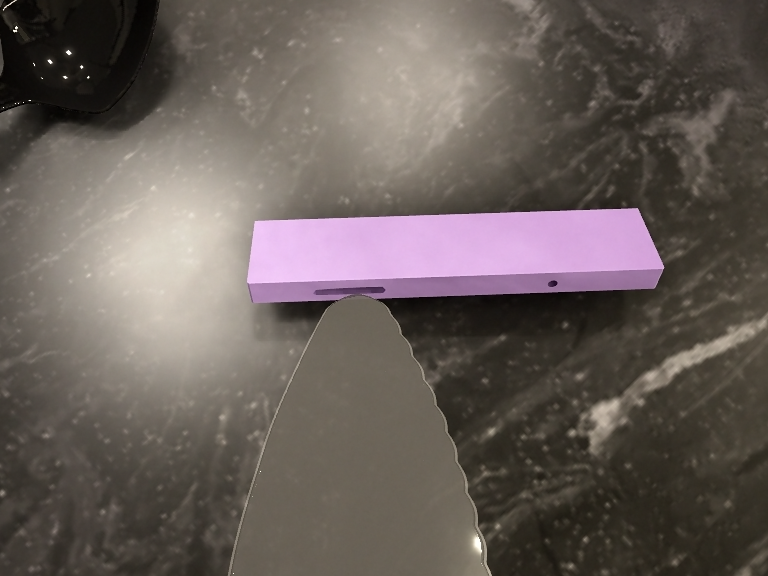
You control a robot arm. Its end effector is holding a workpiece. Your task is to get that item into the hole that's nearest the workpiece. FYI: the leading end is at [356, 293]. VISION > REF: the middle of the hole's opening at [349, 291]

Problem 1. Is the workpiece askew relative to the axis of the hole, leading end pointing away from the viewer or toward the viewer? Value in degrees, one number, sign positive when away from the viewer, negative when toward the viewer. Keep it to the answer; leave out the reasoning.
0
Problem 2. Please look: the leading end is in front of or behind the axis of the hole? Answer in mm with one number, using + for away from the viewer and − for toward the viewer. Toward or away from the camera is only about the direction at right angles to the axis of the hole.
-8.5
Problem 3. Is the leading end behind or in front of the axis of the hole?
in front
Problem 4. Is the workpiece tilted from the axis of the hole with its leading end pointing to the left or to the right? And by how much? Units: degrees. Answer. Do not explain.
0°
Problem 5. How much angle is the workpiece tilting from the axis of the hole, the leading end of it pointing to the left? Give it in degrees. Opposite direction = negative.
0
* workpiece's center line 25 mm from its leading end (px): [357, 358]
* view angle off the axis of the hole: 48°
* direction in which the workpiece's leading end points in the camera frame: [-0.04, -0.75, 0.66]
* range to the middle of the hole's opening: 22.1 cm
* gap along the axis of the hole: 8.7 mm
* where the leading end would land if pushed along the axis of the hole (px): [356, 273]
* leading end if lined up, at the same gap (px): [349, 310]
